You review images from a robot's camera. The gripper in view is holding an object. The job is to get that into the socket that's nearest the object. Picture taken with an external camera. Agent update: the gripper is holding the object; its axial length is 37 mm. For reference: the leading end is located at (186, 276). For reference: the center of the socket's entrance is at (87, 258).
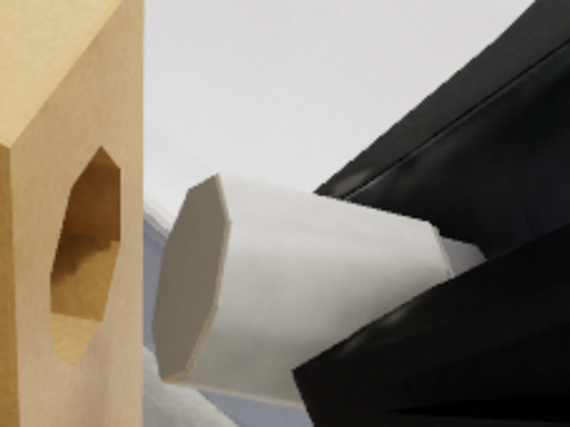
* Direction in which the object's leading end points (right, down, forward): [-0.86, -0.18, -0.48]
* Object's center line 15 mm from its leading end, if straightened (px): (321, 302)
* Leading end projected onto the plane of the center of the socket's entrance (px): (86, 258)
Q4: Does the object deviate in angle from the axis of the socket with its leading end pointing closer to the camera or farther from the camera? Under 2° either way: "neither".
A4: Closer
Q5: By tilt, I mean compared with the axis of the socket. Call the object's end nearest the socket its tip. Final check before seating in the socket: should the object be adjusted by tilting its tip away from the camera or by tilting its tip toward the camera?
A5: It should be adjusted by tilting its tip 30° away from the camera.
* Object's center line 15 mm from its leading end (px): (314, 304)
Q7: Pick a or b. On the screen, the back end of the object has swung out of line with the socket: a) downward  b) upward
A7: a
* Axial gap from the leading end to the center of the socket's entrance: 11 mm
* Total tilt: 30°
